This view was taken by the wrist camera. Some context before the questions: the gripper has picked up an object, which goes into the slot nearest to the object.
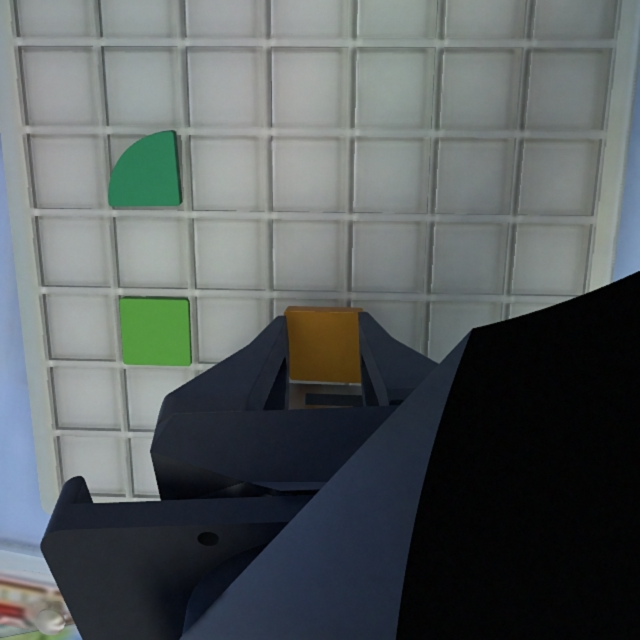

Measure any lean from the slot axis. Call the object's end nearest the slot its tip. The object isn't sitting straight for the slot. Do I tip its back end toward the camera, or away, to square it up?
Toward

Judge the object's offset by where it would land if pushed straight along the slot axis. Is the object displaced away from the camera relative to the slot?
Yes

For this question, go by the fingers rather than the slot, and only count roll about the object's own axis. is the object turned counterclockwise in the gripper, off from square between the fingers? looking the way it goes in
no

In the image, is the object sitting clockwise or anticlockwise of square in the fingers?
clockwise

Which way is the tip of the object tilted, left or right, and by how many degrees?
Right, 4 degrees

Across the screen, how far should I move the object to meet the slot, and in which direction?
6.3 mm to the right

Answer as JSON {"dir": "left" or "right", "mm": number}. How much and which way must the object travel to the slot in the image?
{"dir": "right", "mm": 6.3}

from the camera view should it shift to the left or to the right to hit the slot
to the right

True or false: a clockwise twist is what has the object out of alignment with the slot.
True

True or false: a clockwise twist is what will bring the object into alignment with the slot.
False

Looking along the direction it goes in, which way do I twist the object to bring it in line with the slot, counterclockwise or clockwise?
Twist it 8° counterclockwise.
